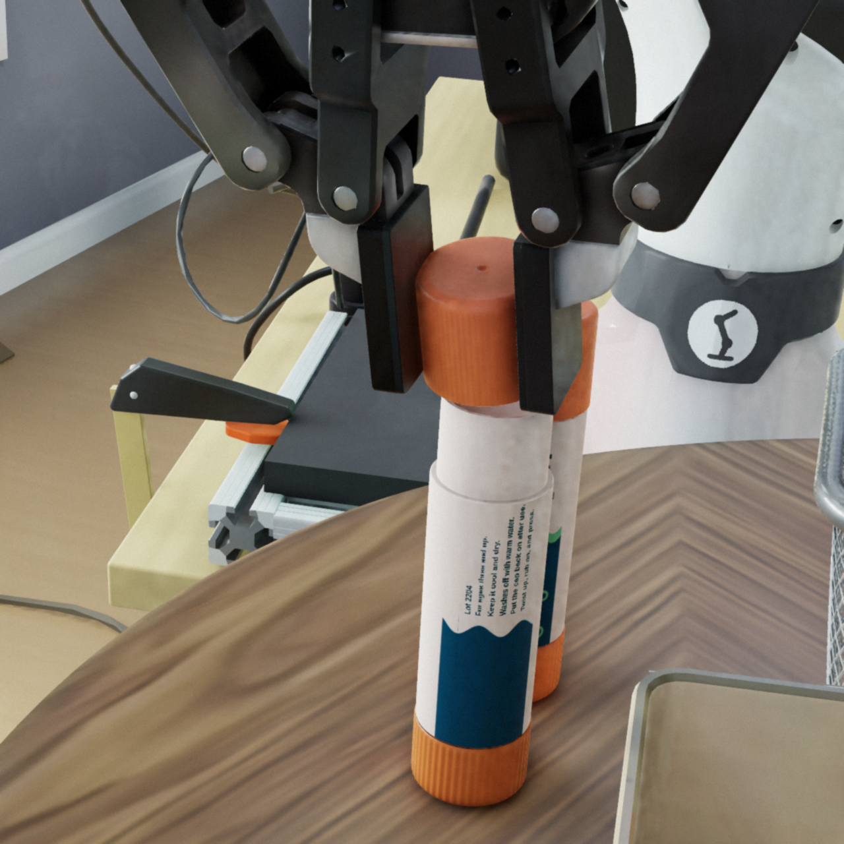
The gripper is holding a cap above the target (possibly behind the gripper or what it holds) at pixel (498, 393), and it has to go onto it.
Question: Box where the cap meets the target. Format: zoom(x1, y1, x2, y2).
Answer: zoom(300, 180, 560, 440)
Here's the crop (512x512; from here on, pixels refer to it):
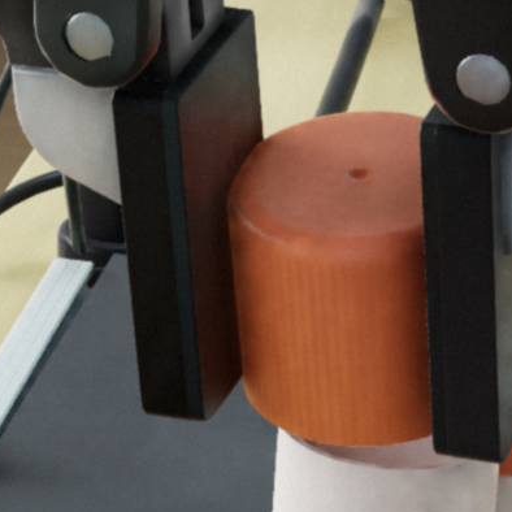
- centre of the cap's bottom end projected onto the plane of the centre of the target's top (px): (368, 419)
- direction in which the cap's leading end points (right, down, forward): [0.08, 0.80, 0.60]
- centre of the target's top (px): (390, 420)
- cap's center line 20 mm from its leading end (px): (361, 210)
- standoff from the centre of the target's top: 5.7 mm
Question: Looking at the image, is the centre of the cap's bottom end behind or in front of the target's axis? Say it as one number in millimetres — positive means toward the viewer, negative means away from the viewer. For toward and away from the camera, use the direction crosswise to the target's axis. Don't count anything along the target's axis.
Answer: 0.3
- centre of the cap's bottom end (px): (372, 370)
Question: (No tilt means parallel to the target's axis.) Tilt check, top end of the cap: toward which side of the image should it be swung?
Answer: Right
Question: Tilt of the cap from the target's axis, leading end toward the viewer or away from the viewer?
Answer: away
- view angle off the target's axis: 66°
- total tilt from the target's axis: 14°
